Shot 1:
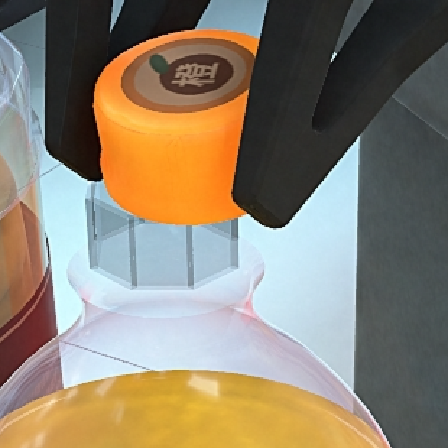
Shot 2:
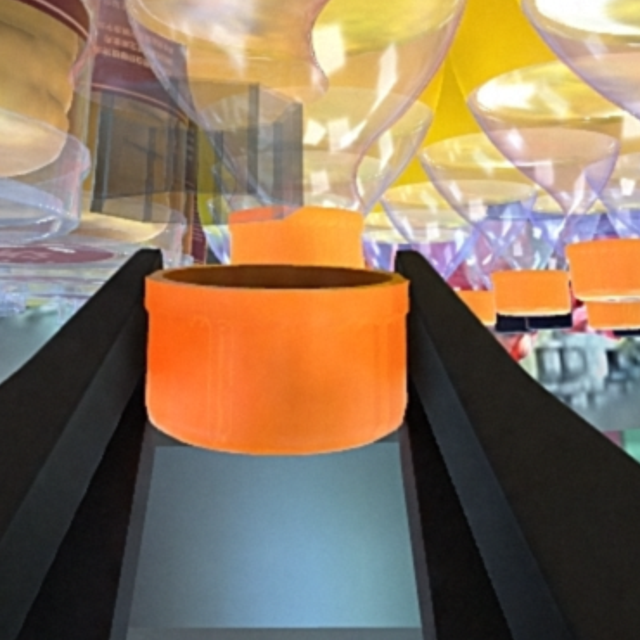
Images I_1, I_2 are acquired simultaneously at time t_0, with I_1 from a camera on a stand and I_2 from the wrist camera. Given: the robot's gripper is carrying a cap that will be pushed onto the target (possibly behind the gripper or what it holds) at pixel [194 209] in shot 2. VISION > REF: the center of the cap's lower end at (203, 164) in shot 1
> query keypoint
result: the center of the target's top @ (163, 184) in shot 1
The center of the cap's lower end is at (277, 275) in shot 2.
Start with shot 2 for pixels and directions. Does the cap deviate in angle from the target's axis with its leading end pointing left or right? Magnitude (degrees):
0°

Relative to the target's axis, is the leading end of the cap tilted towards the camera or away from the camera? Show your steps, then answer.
If it were straight, the cap would be seen about 85° from end-on
It's seen about 96° from end-on
Its tail end leans 96 - 85 = 11° away from the camera, so its leading end points towards the camera
Final answer: towards

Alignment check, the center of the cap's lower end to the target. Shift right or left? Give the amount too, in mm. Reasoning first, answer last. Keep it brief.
Leading end at (277, 275), target at (194, 209)
Gap along the axis ≈ 7.3 mm
Pushed straight on, it lands at (277, 213)
Its miss has a component of 83.2 px right
Scale that way ≈ 8.21 px/mm
Offset = 83.2 / 8.21 = 10.1 mm
Final answer: 10.1 mm left

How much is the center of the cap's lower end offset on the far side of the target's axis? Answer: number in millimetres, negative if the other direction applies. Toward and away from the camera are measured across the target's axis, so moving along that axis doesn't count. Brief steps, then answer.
Shot 2: leading end at (277, 275), target at (194, 209)
Shot 1: leading end at (203, 164), target at (163, 184)
Let g be the gap along the axis, d the offset away from shot 2's camera, and s the offset to the right in shot 2
s ≈ 10.1 mm
In shot 2 it looks 7.6 mm out along the axis: 0.99 g + 0.16 d - 0.01 s = 7.6
In shot 1 it looks 6.5 mm across the axis (right is positive): -0.61 d + 0.79 s = 6.5
Solving: g = 7.4 mm, d = 2.4 mm
Final answer: 2.4

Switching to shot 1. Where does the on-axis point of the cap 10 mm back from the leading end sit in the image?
(195, 110)

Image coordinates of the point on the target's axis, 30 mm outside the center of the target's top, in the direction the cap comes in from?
(156, 7)

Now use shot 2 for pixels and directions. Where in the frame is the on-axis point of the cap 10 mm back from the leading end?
(276, 363)

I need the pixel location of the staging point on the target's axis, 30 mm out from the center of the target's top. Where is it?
(183, 494)

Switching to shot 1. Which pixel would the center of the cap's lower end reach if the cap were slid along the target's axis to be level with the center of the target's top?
(204, 206)

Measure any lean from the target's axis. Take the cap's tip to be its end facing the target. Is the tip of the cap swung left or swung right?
It's swung right.

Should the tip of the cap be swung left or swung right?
It should be swung left.
